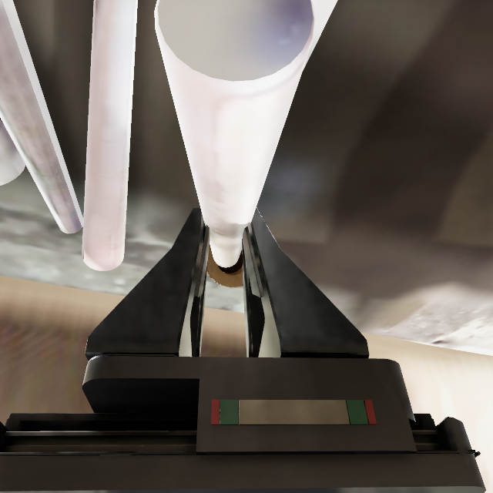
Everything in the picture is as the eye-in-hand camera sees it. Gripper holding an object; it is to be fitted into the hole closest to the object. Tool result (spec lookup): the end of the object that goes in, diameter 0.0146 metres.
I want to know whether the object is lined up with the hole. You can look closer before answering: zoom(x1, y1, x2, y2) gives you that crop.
zoom(180, 210, 280, 310)
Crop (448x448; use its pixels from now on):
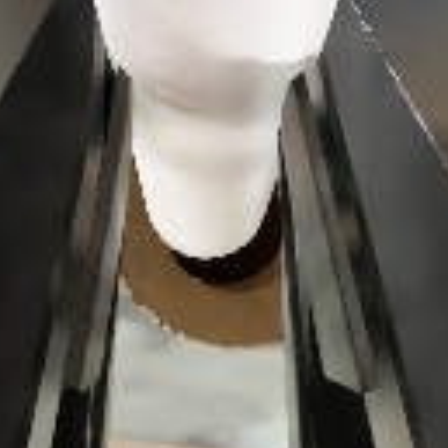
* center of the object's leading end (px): (206,201)
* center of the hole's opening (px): (236,218)
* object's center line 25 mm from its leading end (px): (209,147)
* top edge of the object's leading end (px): (206,144)
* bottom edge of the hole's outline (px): (236,292)
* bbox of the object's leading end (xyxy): [147, 144, 265, 259]
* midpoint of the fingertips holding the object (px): (210,62)
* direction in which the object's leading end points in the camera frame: [-0.05, 0.23, 0.97]
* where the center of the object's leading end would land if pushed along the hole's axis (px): (203,201)
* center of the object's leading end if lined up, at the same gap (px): (241,218)
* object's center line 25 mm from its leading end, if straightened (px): (221,200)

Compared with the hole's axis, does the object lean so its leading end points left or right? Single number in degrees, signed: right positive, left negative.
3

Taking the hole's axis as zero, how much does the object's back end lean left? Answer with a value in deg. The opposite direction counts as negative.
3

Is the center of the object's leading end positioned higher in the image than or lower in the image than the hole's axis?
higher

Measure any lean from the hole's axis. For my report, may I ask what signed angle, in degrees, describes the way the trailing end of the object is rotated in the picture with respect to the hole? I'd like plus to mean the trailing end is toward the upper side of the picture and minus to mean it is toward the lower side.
+12°

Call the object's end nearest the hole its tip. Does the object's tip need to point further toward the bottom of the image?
No
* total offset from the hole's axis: 4.3 mm
